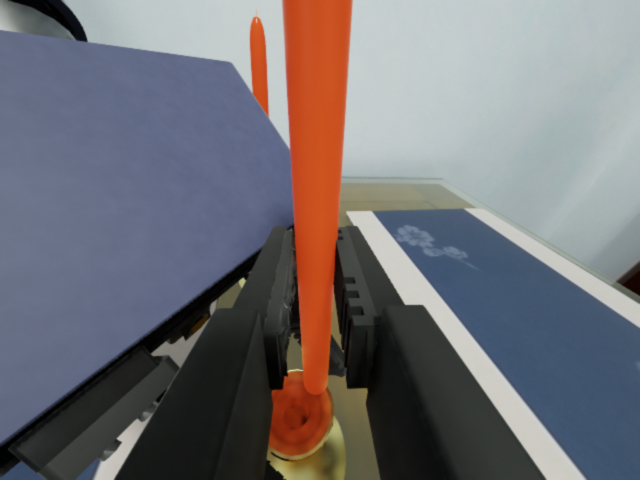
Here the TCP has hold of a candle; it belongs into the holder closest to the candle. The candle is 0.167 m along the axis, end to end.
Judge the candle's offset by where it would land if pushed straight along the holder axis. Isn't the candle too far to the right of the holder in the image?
Yes
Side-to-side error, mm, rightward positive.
7.7 mm
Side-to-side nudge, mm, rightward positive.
-7.7 mm
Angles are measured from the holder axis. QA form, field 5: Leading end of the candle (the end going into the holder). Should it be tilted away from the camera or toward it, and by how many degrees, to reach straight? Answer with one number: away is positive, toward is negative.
-1.7°
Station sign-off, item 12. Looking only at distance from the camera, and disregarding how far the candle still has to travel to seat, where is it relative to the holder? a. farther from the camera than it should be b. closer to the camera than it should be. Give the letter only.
a
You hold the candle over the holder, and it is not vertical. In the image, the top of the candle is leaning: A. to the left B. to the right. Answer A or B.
A
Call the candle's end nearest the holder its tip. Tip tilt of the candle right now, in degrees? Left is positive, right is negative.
-4.3°
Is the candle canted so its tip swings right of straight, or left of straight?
Right
